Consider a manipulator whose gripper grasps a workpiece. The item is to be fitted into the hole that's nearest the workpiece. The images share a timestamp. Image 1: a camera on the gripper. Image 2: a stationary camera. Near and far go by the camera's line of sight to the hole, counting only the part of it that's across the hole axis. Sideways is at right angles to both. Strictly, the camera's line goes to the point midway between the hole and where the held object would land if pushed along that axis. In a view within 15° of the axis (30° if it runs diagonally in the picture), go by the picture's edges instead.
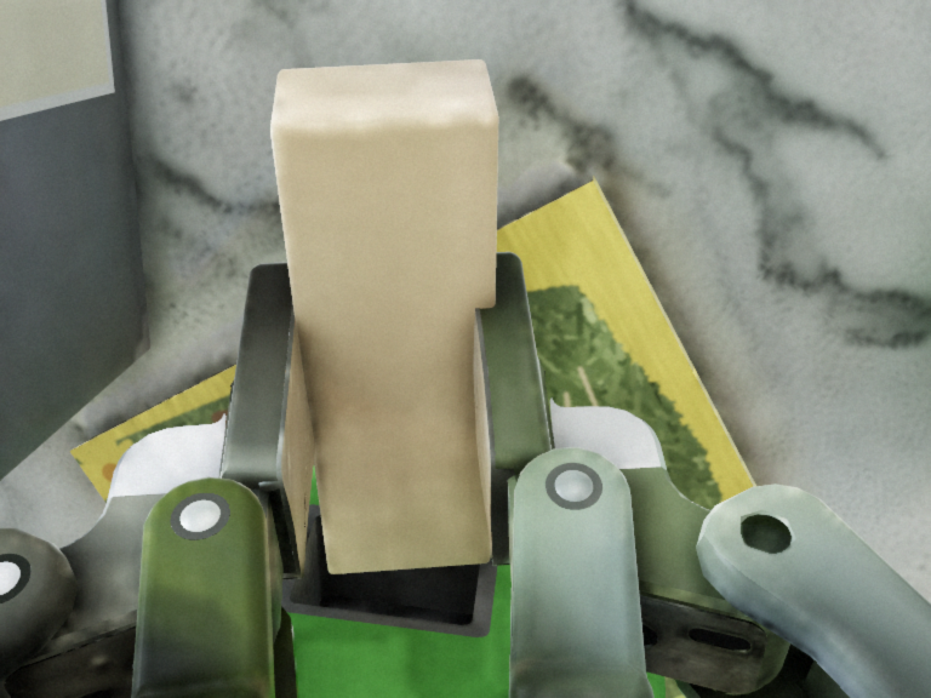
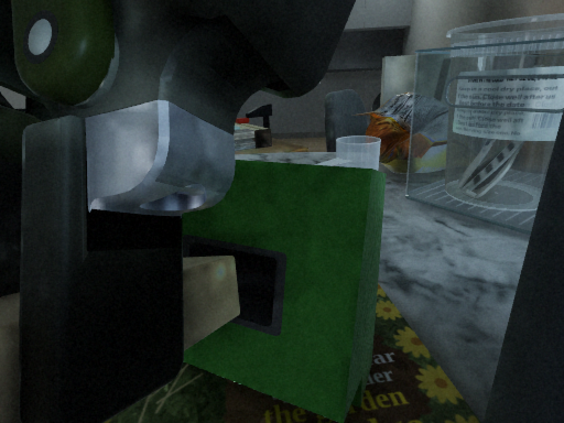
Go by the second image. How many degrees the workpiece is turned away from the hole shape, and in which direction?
12° counterclockwise

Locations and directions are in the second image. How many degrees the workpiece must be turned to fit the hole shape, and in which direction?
12° clockwise

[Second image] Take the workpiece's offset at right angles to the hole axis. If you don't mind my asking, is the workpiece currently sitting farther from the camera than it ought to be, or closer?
farther

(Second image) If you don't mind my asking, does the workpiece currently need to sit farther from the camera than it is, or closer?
closer

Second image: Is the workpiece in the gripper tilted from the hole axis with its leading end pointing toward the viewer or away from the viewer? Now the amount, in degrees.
Away, 4°

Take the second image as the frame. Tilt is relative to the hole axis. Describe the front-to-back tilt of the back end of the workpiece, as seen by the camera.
Leaning toward the camera

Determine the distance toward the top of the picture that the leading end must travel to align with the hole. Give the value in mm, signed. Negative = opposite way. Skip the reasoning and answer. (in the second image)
-2.6

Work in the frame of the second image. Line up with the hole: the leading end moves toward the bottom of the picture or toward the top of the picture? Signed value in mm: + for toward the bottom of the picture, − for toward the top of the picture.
2.6
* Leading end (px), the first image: (408, 533)
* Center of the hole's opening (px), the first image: (389, 566)
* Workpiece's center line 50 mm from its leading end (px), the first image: (384, 273)
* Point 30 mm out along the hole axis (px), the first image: (388, 432)
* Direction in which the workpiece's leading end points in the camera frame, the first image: [0.03, 0.78, 0.63]
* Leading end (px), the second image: (197, 284)
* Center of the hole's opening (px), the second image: (228, 282)
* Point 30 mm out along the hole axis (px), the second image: (146, 318)
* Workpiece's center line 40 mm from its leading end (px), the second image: (41, 346)
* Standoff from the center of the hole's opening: 10.0 mm
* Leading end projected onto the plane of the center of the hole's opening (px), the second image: (219, 276)
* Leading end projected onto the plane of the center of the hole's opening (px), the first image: (407, 574)

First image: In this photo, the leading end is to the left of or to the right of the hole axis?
Right

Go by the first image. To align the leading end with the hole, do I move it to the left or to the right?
Left
